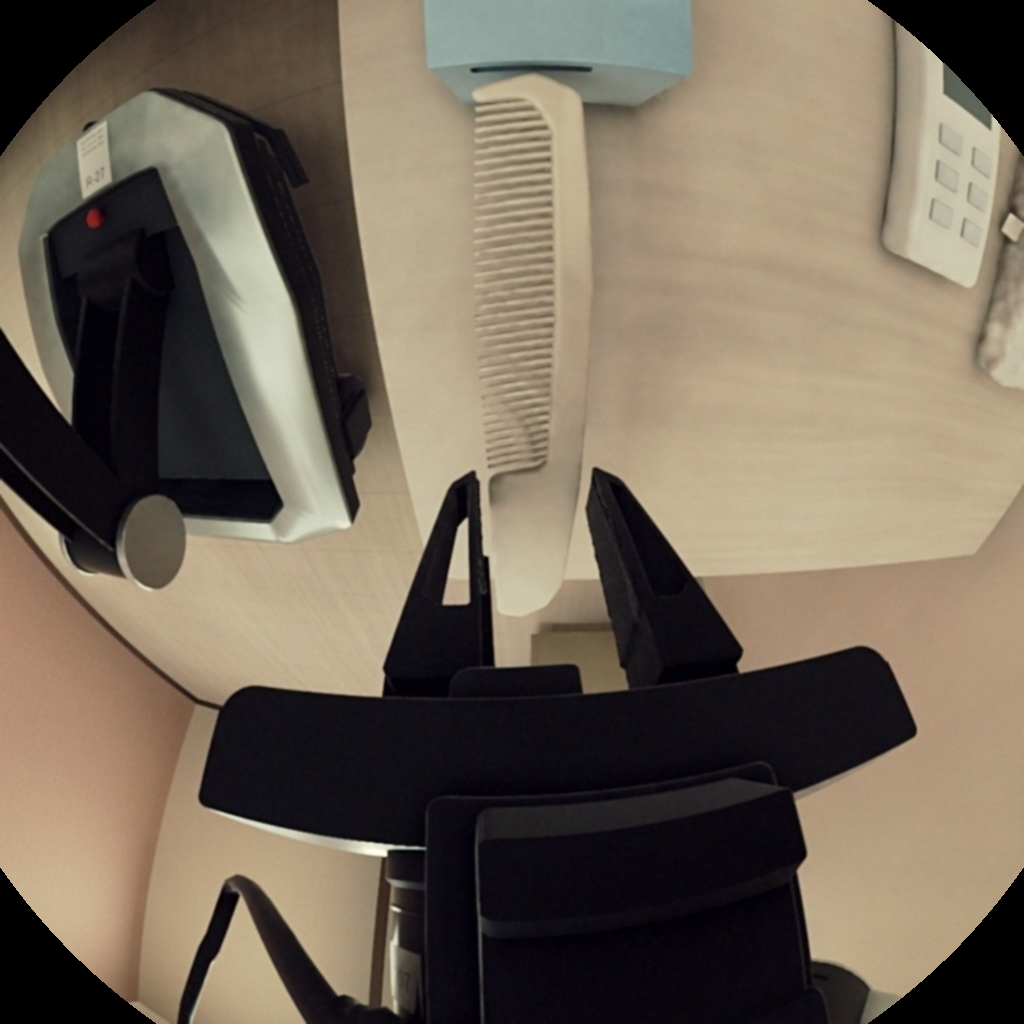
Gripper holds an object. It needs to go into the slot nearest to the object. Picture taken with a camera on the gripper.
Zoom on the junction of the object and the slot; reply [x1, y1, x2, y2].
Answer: [210, 0, 700, 490]
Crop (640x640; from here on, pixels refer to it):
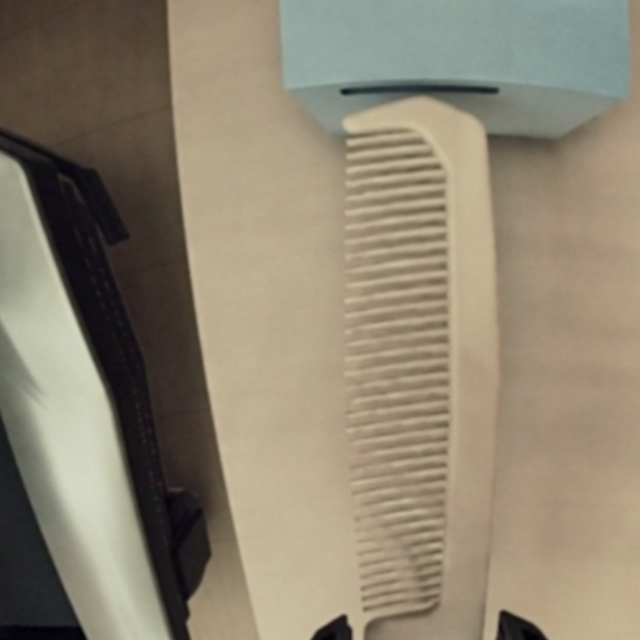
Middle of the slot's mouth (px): (419,88)
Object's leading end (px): (419,96)
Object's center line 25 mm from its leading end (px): (419,230)
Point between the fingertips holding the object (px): (423,625)
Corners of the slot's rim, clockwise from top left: (337,89), (501,87), (497,94), (341,95)
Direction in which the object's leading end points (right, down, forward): [0.00, -0.78, -0.63]
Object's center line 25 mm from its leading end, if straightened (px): (423,231)
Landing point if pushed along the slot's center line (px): (419,84)

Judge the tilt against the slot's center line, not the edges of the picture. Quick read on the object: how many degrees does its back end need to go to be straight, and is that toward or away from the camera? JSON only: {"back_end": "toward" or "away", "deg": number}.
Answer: {"back_end": "away", "deg": 5}

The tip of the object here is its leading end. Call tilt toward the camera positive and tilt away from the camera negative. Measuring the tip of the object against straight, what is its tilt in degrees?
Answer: -5°

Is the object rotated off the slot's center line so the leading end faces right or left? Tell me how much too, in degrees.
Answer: 1 degree right

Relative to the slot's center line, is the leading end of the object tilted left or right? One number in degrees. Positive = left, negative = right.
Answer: -1

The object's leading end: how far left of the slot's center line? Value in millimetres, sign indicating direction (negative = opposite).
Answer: 0

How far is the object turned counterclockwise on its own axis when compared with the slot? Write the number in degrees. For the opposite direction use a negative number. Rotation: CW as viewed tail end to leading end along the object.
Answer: -6

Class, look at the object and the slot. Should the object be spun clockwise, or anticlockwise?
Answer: anticlockwise

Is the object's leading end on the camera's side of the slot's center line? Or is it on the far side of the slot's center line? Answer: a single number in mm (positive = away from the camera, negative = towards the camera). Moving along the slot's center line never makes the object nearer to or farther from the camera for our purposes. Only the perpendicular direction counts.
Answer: -3

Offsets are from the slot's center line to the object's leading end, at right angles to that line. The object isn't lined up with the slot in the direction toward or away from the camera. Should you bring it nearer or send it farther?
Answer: Farther
